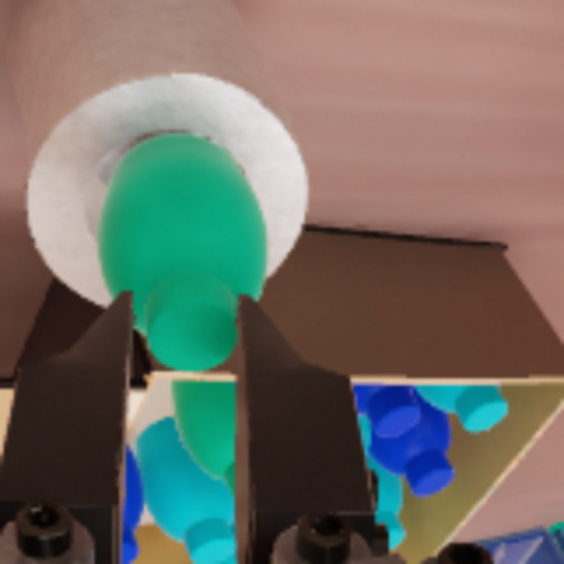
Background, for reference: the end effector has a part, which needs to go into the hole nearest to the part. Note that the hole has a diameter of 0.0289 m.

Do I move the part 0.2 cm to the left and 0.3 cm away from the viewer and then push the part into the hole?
Yes. It's already straight, so go ahead.
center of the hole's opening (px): [167, 204]
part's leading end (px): [176, 189]
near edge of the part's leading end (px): [168, 129]
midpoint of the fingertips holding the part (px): [189, 304]
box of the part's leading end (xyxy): [108, 129, 244, 246]
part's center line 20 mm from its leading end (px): [183, 255]
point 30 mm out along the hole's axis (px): [181, 308]
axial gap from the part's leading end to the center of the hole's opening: 0.0 cm
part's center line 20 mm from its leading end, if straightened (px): [186, 255]
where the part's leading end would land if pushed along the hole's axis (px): [176, 189]
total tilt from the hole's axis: 1 degree
